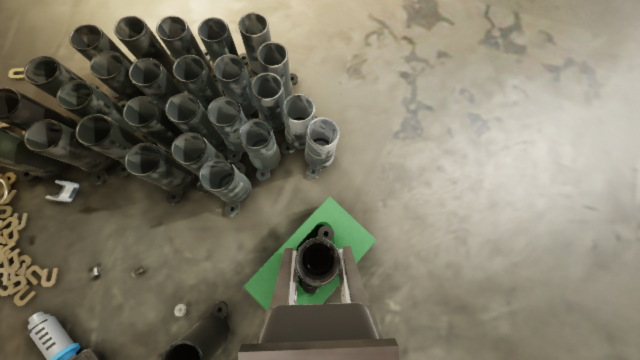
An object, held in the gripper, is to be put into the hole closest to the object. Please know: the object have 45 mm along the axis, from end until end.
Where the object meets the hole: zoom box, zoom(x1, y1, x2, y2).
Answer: zoom(260, 200, 420, 360)
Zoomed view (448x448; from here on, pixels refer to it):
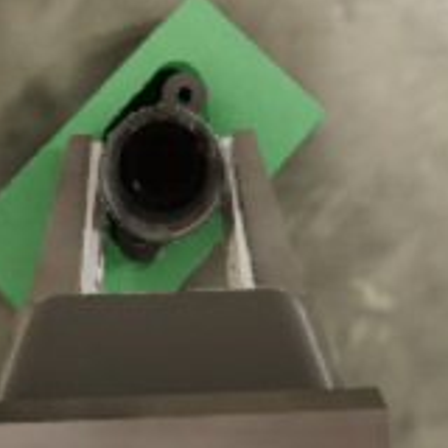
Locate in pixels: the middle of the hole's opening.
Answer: (156, 162)
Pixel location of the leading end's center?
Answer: (163, 163)
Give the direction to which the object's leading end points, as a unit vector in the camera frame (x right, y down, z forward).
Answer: [0.00, 0.27, 0.96]
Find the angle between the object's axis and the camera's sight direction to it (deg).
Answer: 2
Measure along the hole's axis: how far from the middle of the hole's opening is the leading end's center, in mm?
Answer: Hard to tell from nearly end-on: probably 0 to 10 mm. A look from the side would settle it.
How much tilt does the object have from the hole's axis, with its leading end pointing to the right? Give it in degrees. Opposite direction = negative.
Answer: +3
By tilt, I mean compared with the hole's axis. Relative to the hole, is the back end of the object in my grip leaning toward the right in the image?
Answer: No
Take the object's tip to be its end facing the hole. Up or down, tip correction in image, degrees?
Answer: Up 2°
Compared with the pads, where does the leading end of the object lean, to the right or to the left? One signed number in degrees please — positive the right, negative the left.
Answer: 0
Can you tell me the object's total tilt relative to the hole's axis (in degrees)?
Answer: 4
